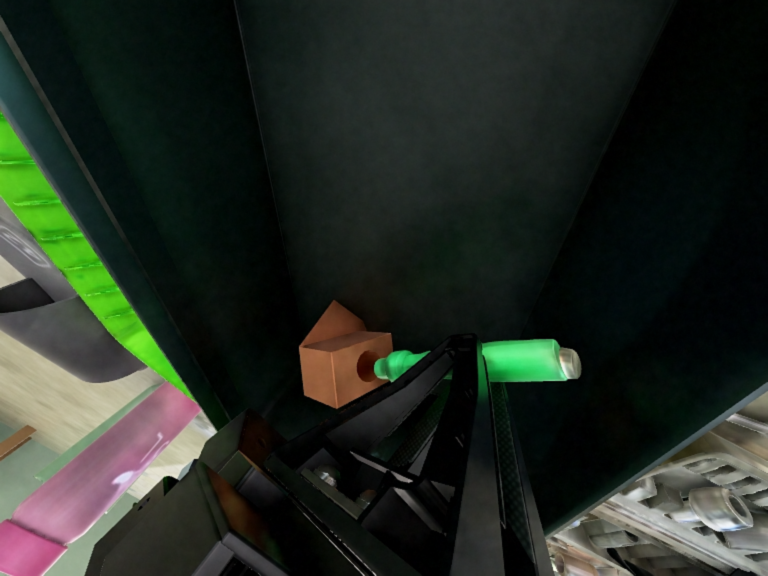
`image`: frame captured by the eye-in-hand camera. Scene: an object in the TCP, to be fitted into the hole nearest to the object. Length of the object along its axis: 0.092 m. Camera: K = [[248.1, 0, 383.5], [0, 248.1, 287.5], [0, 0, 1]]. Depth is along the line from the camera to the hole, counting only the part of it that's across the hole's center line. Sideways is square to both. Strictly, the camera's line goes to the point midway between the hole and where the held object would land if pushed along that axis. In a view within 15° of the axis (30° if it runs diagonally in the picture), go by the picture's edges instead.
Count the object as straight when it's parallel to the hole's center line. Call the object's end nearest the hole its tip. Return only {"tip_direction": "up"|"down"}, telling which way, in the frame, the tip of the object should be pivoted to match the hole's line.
{"tip_direction": "up"}
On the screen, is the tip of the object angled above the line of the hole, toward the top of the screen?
No
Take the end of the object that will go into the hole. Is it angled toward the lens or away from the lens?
Away from the lens
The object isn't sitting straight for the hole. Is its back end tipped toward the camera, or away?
Toward
